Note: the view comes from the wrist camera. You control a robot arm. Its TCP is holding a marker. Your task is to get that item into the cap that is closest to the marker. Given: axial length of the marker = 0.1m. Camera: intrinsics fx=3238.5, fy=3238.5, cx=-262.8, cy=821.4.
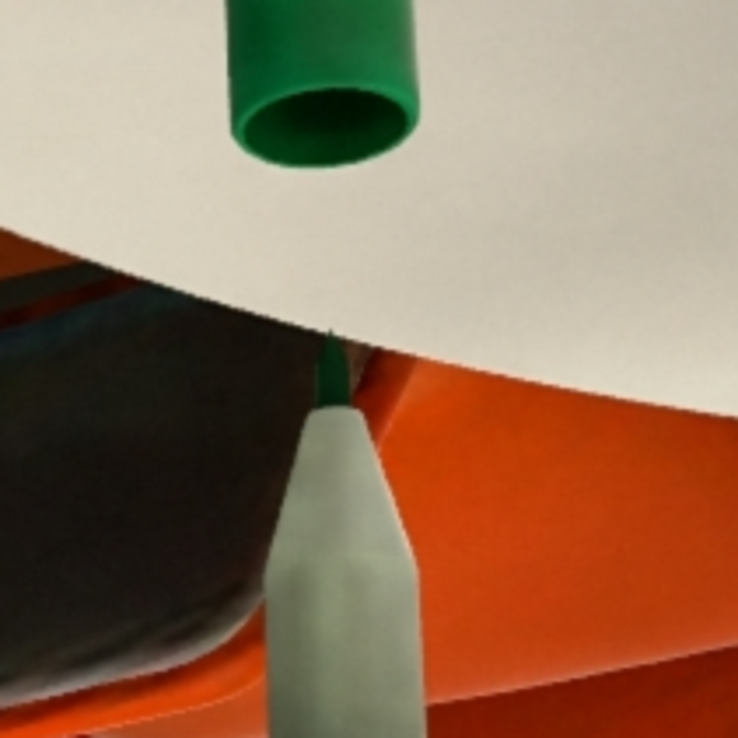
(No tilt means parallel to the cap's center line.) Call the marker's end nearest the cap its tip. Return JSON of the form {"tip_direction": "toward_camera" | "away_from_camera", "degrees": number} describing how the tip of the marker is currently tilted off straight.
{"tip_direction": "toward_camera", "degrees": 5}

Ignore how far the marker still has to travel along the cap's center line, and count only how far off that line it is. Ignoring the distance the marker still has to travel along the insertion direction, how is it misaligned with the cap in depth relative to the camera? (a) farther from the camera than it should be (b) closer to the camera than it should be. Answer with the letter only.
b

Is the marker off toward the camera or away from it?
toward
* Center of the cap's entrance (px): (325, 127)
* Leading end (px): (330, 327)
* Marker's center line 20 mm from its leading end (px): (344, 678)
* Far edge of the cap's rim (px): (327, 165)
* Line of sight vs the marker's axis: 71 deg

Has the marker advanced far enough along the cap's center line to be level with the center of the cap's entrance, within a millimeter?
No
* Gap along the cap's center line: 13 mm
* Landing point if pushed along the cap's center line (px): (320, 112)
